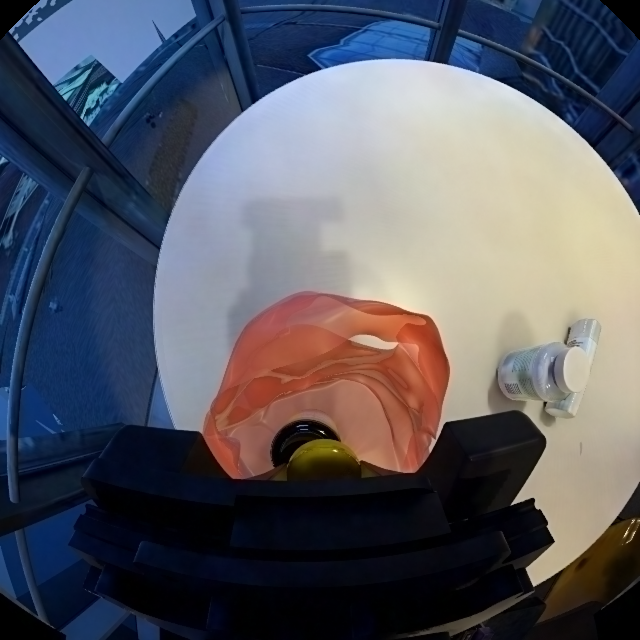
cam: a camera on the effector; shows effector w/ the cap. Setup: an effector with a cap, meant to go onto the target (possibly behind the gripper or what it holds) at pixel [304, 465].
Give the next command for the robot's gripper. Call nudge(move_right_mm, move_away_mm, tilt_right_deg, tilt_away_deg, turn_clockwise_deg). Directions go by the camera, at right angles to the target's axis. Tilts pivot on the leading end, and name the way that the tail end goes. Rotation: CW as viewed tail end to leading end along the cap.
nudge(-11.4, 1.3, -2, -8, 0)
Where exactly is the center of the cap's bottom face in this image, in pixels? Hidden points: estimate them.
(323, 471)
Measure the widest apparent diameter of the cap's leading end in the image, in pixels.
73 px
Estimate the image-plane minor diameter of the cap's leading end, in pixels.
62 px
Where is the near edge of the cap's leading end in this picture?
(327, 439)
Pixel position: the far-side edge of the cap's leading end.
(320, 501)
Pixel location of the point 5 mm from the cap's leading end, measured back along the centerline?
(324, 475)
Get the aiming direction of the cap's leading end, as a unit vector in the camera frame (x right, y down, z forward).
[0.00, 0.07, 1.00]
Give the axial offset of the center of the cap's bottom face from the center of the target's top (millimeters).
13.2 mm
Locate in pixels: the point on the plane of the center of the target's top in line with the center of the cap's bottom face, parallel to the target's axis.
(323, 465)
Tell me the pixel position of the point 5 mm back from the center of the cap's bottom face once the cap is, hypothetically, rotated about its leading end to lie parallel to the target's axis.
(324, 474)
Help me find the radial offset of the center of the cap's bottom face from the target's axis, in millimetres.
11.5 mm
